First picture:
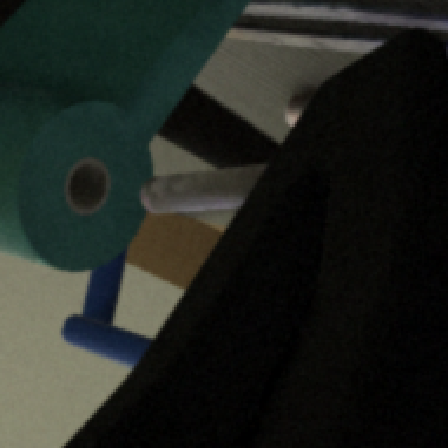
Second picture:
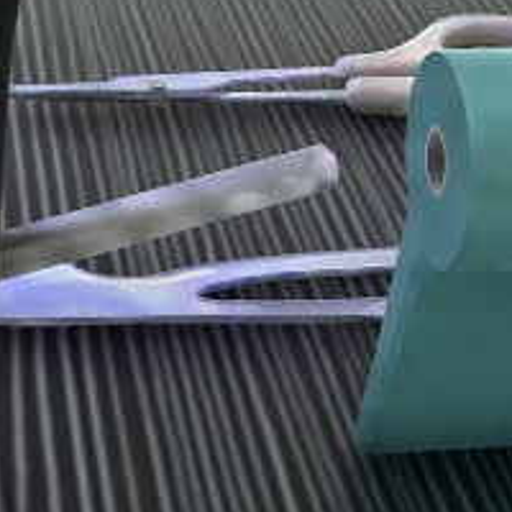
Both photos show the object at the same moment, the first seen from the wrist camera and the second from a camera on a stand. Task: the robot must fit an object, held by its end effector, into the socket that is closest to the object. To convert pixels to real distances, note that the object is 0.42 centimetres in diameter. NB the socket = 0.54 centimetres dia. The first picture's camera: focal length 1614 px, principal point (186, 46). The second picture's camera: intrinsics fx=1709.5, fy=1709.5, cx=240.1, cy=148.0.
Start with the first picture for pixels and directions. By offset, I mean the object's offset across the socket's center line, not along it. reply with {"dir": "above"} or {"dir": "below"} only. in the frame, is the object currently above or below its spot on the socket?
{"dir": "above"}
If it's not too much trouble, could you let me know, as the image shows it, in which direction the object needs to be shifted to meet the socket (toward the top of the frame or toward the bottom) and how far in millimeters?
Toward the bottom of the frame, 0.7 mm
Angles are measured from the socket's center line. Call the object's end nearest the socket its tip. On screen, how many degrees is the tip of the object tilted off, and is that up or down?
8°, down
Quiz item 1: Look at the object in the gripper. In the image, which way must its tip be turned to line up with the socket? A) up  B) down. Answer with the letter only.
A
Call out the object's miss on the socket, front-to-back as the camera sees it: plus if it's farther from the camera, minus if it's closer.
+2.0 mm
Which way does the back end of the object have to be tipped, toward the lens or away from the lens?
Away from the lens
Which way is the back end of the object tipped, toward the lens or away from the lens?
Toward the lens
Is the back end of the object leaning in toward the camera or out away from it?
toward
